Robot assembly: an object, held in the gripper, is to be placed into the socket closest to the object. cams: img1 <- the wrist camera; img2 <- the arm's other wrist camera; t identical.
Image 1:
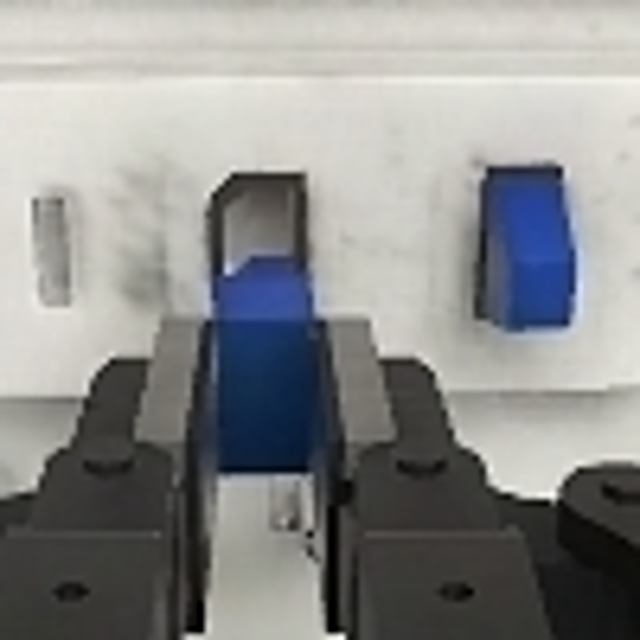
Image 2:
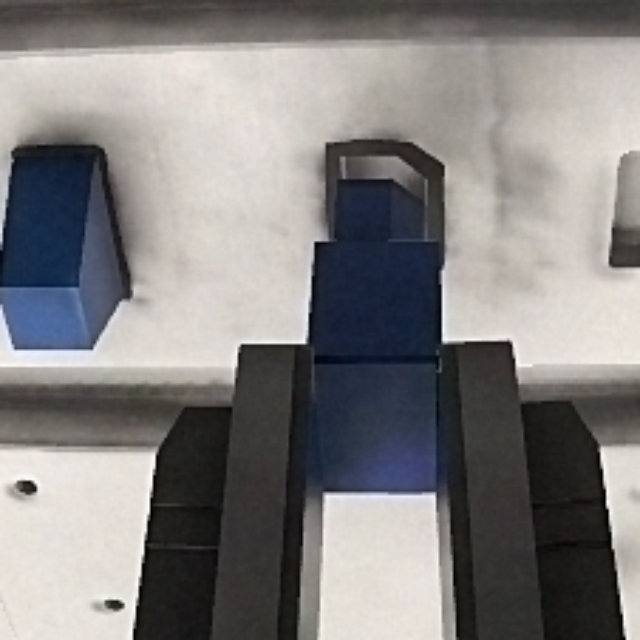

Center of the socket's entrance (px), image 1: (257, 249)
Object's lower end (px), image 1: (259, 316)
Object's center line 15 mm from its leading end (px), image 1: (263, 363)
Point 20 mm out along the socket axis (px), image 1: (260, 314)
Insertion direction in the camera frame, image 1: [0.00, -0.36, 0.93]
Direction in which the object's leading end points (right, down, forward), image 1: [-0.01, -0.30, 0.95]
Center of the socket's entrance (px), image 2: (385, 219)
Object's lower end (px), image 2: (382, 240)
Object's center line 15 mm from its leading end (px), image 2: (379, 347)
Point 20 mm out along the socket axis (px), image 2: (384, 343)
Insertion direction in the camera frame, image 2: [0.07, -0.63, 0.77]
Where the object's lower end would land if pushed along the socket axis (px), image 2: (383, 182)
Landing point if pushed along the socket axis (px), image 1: (258, 284)
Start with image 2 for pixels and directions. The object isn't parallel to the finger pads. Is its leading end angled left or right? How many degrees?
2° right
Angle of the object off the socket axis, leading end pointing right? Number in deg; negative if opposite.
1
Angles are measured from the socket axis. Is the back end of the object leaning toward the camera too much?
No
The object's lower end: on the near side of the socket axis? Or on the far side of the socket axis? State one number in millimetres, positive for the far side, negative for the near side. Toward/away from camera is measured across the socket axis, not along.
-5.4
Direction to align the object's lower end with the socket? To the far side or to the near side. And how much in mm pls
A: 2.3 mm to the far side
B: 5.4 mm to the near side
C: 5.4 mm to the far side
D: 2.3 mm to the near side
C
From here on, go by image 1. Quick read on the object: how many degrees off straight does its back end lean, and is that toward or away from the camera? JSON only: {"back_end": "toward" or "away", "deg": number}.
{"back_end": "toward", "deg": 4}
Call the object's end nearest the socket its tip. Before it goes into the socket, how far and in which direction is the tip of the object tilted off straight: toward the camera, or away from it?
4° away from the camera
